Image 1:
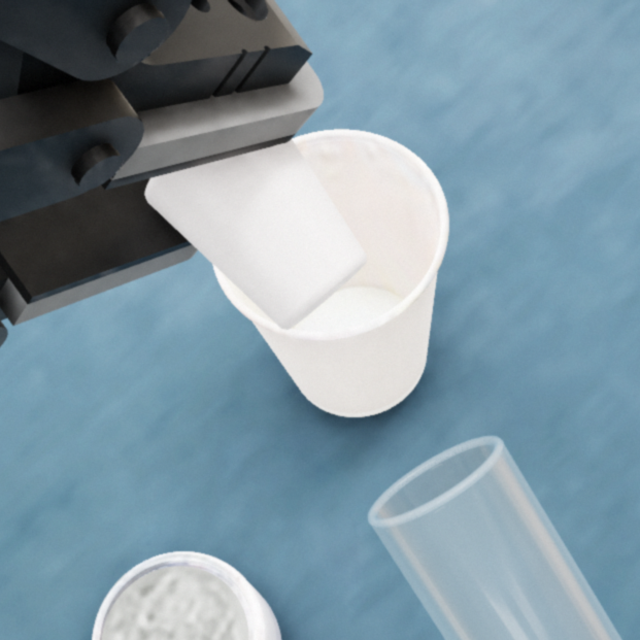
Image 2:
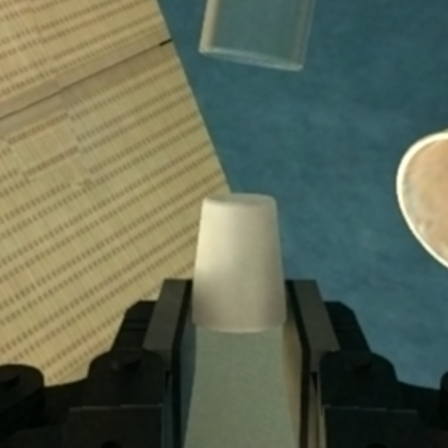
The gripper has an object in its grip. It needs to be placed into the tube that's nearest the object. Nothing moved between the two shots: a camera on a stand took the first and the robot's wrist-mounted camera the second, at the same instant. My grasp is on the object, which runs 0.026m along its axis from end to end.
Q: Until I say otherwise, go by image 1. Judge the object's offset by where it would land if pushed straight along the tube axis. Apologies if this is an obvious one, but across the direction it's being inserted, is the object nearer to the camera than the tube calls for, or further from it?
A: further
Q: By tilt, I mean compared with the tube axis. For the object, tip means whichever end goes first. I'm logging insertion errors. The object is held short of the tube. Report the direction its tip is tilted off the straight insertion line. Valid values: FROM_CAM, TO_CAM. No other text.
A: TO_CAM
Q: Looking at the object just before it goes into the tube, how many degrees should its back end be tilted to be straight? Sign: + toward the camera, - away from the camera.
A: +6°
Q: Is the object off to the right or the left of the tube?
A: It's off to the right.
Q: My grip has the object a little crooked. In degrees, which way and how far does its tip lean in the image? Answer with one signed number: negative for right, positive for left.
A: -8°
